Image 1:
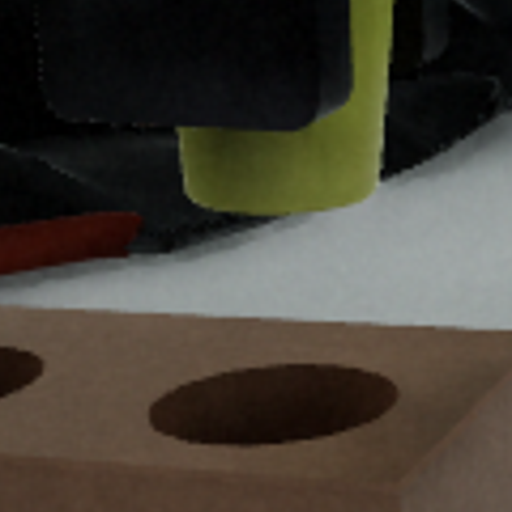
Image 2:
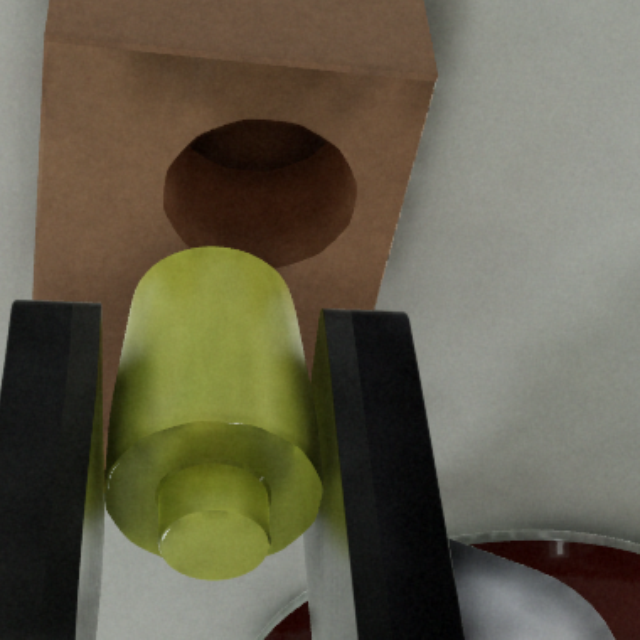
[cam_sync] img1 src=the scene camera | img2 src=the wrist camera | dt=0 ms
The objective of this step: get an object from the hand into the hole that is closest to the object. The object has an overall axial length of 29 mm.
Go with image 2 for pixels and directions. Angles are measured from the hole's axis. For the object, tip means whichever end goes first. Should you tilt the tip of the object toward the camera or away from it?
toward
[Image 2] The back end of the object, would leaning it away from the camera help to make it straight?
Yes
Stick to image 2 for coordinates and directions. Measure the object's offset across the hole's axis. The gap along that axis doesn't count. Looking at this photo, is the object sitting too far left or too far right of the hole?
It's sitting too far left.
